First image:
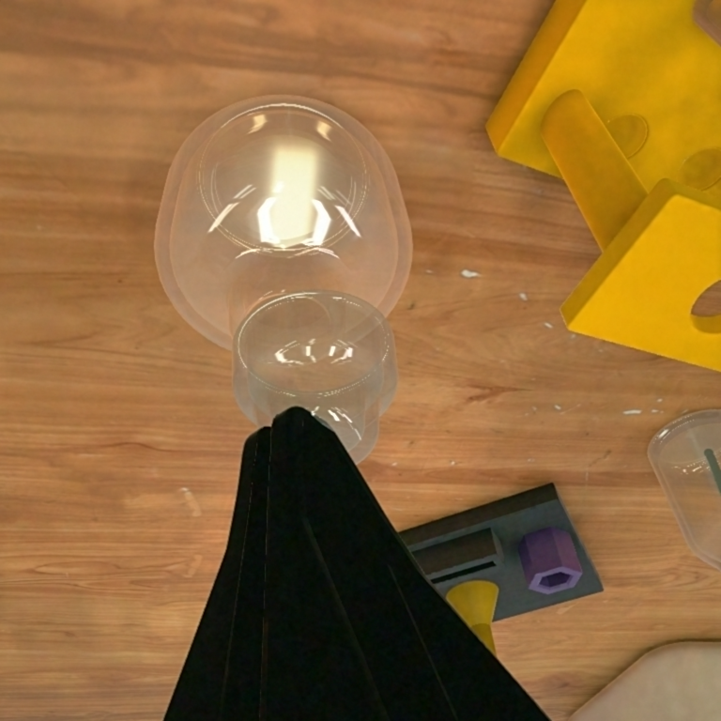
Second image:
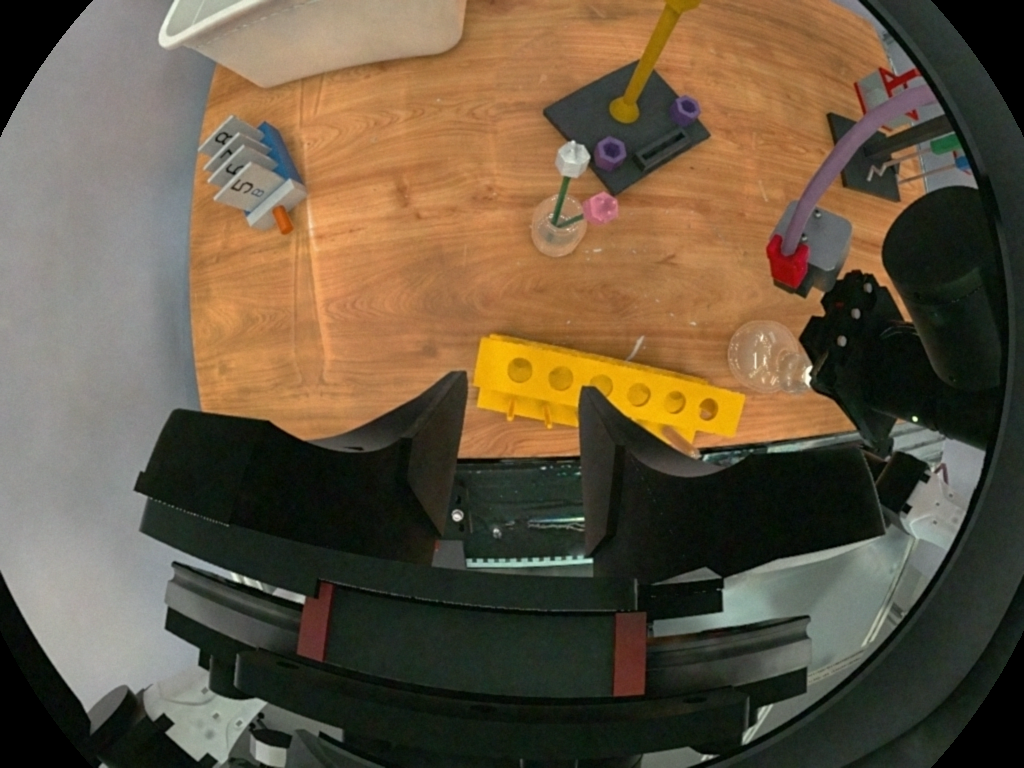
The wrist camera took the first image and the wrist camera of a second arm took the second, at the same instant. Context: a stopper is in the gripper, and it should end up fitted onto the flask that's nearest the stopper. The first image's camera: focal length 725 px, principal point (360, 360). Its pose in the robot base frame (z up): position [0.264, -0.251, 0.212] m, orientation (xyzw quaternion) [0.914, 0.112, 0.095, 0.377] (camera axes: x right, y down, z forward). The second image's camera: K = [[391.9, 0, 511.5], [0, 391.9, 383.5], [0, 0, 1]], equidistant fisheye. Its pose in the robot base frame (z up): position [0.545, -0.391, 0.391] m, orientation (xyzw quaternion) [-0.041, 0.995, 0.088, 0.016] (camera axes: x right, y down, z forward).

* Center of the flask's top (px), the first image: (288, 331)
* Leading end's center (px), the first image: (313, 346)
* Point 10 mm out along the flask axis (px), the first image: (288, 358)
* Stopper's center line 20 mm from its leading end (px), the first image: (317, 412)
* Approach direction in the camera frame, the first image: [-0.09, -0.71, 0.70]
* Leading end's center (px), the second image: (791, 372)
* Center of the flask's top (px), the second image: (787, 361)
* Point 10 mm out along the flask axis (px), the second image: (793, 362)
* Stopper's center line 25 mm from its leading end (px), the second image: (807, 375)
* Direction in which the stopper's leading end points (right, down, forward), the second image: [0.05, -0.12, 0.99]
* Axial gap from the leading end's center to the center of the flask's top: 14.5 mm
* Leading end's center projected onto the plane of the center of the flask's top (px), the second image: (782, 370)
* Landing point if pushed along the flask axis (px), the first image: (311, 306)
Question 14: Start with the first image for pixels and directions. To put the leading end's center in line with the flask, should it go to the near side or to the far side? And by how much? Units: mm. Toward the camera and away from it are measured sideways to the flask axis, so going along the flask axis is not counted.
Far side, 8.2 mm
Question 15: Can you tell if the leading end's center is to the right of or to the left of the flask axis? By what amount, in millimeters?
Right, 6.2 mm
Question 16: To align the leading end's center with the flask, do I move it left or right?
Left
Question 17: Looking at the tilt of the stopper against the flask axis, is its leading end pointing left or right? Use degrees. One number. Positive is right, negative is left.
0
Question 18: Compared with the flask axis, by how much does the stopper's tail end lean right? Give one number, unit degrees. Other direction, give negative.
0
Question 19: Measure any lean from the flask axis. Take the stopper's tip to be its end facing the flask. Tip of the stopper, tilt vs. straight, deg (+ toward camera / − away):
3°
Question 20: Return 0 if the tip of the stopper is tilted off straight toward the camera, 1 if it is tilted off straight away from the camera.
0
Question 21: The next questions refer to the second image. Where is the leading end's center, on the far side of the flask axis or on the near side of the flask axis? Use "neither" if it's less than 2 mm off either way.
Near side
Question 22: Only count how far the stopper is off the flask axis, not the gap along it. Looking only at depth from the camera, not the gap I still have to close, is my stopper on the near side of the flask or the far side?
It's on the near side.
